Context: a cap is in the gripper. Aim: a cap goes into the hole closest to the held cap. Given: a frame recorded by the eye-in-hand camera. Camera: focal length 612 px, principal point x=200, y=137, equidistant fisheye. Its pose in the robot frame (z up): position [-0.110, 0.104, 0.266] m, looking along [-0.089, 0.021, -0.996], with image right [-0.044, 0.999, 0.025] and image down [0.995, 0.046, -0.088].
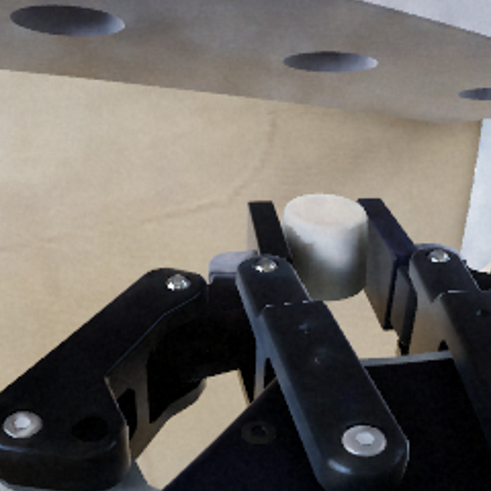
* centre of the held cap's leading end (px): x=326, y=208
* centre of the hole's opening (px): x=330, y=62
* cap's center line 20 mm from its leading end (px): x=319, y=274
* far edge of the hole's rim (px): x=330, y=72
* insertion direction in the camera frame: [0.04, -1.00, 0.09]
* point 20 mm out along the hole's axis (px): x=328, y=137
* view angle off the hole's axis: 78°
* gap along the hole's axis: 38.6 mm
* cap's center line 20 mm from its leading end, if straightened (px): x=322, y=284
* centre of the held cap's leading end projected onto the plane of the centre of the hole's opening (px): x=329, y=62
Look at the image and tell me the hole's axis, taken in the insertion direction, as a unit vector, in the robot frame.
[-1.00, 0.00, 0.00]
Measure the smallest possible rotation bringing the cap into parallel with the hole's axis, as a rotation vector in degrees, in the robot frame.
[0, -23, -2]
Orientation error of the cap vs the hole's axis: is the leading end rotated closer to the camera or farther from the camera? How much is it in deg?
closer, 23°
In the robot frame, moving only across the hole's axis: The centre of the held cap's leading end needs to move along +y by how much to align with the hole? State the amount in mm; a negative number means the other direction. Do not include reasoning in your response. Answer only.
0.1
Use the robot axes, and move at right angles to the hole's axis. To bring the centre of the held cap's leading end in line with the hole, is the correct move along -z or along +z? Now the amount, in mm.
-z, 0.1 mm
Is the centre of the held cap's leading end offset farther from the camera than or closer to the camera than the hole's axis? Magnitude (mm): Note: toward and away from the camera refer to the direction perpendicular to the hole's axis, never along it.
Unclear from this view: probably between 3.0 mm closer and 8.0 mm farther. A closer look or another angle would help.
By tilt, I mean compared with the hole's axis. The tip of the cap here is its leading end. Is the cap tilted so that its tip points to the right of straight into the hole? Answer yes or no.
yes
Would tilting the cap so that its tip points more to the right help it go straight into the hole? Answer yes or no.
no
